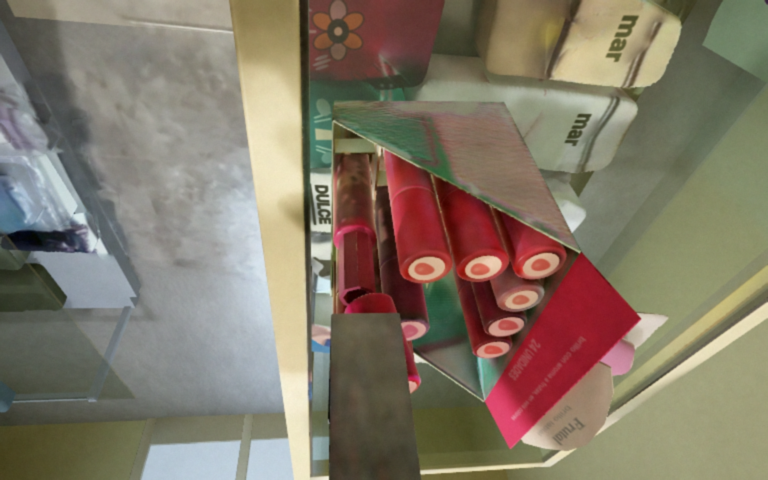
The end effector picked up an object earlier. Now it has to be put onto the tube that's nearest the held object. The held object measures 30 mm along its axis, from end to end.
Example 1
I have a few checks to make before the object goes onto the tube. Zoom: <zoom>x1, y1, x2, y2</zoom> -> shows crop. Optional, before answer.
<zoom>310, 250, 420, 360</zoom>
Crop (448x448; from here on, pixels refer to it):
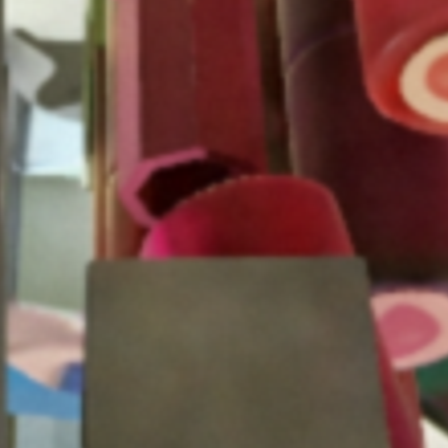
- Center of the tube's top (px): (194, 194)
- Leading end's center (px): (239, 231)
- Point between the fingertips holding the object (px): (216, 369)
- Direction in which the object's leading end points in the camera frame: [-0.27, -0.73, 0.63]
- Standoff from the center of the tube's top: 4.6 mm
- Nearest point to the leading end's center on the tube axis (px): (196, 239)
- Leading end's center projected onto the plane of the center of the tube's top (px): (235, 186)
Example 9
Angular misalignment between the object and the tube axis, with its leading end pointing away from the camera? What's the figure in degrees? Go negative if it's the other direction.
-2
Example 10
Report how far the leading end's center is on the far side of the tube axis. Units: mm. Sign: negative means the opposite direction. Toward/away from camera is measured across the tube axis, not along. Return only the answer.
-0.7
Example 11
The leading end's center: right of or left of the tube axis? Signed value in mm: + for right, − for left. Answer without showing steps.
3.6
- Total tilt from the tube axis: 11 deg
